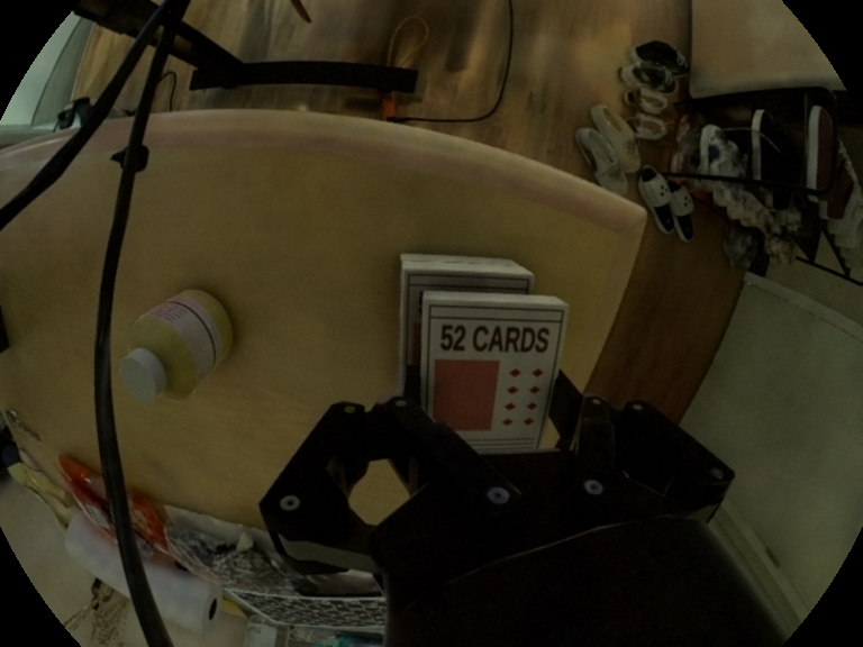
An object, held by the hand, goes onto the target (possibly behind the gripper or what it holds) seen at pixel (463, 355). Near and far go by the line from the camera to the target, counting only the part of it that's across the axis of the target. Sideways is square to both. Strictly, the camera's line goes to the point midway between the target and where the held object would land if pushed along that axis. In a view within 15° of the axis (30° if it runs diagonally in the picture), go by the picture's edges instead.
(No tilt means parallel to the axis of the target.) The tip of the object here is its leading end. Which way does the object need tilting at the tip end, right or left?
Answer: Left
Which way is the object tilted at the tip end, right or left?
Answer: Right
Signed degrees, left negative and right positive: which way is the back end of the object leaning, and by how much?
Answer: -2°
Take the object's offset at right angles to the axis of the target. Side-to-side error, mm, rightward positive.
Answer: 6 mm
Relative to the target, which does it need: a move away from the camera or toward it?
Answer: toward
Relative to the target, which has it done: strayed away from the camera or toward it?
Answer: away
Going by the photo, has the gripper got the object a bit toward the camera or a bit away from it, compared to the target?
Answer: A bit away from the camera, 13 mm.
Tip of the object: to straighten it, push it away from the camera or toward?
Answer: Toward
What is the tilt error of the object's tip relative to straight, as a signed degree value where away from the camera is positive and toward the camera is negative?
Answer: +7°
